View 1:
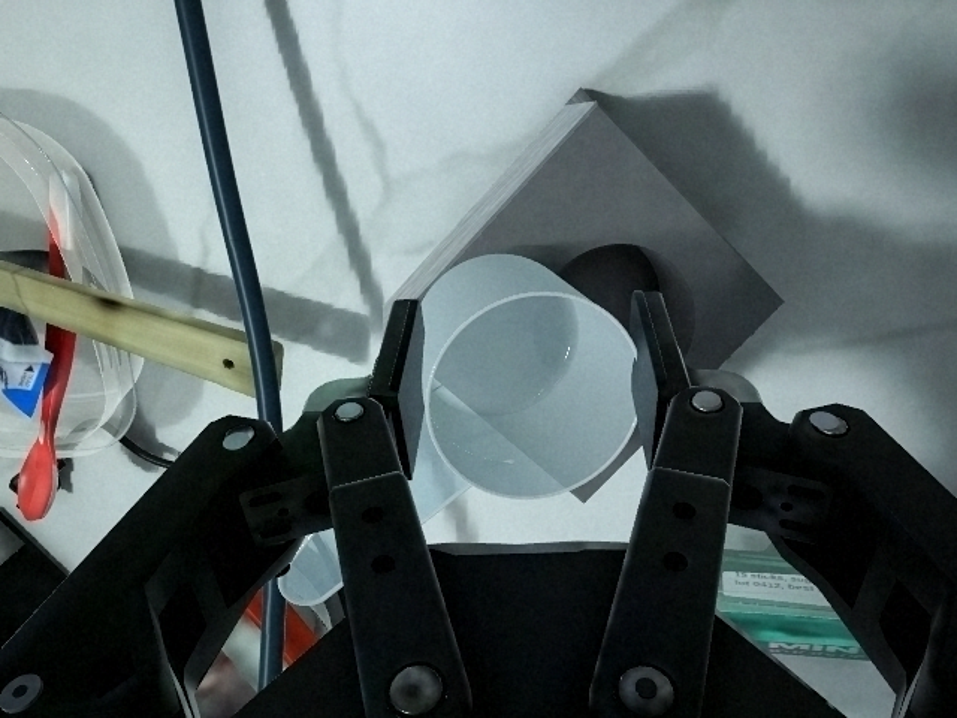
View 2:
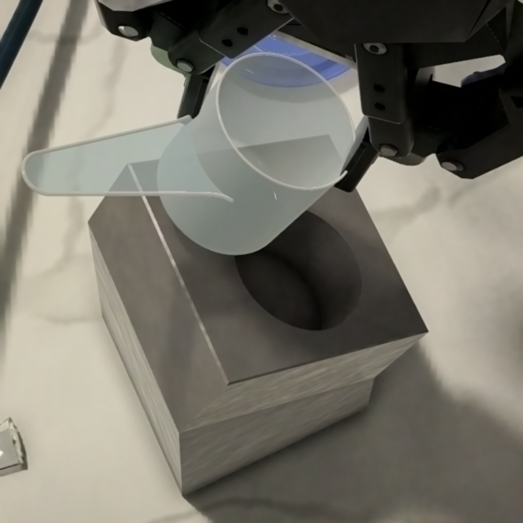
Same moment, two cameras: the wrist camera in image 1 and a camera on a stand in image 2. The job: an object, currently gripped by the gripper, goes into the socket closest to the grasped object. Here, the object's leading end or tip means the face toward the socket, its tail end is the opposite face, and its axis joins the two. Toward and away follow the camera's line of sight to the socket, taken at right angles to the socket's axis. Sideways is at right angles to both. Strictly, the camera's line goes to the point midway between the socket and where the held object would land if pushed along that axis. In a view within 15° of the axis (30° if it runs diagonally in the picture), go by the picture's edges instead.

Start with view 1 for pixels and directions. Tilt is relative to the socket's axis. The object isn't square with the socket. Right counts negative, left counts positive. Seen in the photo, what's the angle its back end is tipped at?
-2.4°

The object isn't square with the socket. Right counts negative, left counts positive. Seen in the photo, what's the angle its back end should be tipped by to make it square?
2.4°

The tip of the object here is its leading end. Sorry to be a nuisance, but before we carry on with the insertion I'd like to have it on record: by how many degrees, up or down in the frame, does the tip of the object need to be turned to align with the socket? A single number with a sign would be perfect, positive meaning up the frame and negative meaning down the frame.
-2.3°

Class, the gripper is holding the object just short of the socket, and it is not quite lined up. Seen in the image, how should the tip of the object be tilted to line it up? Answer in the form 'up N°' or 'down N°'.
down 2.3°

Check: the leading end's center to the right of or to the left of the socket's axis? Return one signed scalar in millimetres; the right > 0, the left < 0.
-35.9

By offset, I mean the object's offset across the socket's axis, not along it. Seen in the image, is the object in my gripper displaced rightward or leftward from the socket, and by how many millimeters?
Leftward, 35.9 mm
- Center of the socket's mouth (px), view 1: (615, 327)
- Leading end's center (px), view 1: (495, 334)
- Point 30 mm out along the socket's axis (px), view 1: (651, 357)
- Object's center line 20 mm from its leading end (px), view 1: (510, 358)
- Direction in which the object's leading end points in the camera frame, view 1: [-0.17, -0.32, 0.93]
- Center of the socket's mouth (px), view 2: (299, 266)
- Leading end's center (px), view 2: (217, 195)
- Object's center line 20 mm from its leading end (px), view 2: (246, 165)
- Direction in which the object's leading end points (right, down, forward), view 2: [-0.46, 0.44, 0.77]
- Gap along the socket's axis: 7.8 mm
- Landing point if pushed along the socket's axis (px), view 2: (207, 207)
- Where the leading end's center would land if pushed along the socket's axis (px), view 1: (491, 327)
